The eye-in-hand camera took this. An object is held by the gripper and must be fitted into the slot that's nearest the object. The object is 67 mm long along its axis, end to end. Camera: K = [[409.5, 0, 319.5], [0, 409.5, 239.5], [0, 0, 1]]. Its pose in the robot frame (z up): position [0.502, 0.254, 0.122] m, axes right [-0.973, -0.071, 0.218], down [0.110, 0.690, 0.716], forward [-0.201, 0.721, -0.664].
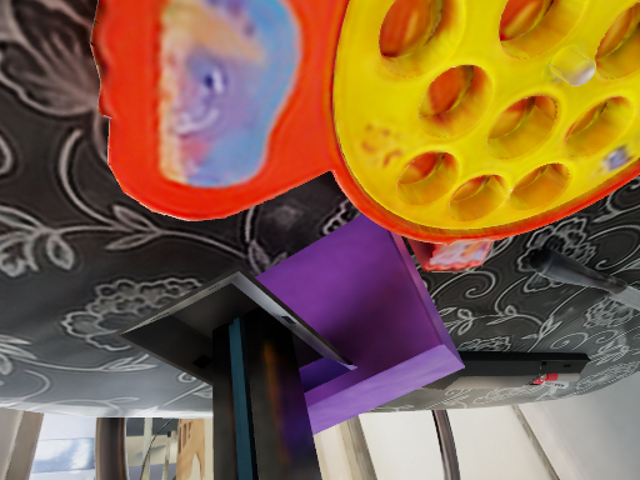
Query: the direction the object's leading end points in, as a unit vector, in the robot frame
[-0.52, 0.85, 0.04]

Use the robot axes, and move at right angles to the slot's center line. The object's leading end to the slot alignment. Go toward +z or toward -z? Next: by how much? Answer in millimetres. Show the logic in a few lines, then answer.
Move toward the bottom of the picture ≈ 0.5 mm, along [0.56, 0.40, 0.73]
Move away from the viewer ≈ -1.5 mm, along [0.59, 0.42, -0.69]
z: 0.5 × 0.73 + -1.5 × -0.69 = 1.4 mm
So: 1.4 mm +z

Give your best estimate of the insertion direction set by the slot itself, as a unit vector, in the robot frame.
[-0.58, 0.81, 0.00]

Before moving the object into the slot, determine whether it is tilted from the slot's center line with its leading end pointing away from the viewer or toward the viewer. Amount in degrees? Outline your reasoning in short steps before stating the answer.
Leading end at [301, 375]
50 mm back along its center line: [214, 317]
If it were straight, that would be at [205, 328]
The difference has a component of 2.4 px toward the viewer
At about 2.27 px/mm, that's 2.4 / 2.27 = 1.1 mm
Its rear end leans asin(1.1 / 50) = 1° that way, so its leading end points away from the viewer
So: 1 degree away

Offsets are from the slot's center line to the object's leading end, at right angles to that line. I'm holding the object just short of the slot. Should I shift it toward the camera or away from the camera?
I should shift it toward the camera.

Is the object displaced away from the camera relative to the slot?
Yes

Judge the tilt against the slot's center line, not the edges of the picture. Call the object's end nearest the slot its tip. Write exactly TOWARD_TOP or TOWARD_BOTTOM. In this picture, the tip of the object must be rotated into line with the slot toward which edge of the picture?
TOWARD_TOP

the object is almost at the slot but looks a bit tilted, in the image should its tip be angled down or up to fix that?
its tip should be angled up.

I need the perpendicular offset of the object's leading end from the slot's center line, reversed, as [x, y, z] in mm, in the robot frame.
[-0.6, -0.4, 1.4]
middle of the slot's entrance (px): [305, 379]
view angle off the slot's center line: 36 degrees
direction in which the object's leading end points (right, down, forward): [0.46, 0.56, 0.69]
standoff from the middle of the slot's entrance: 1.6 mm
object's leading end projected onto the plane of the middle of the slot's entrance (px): [303, 376]
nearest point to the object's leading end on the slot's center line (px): [303, 378]
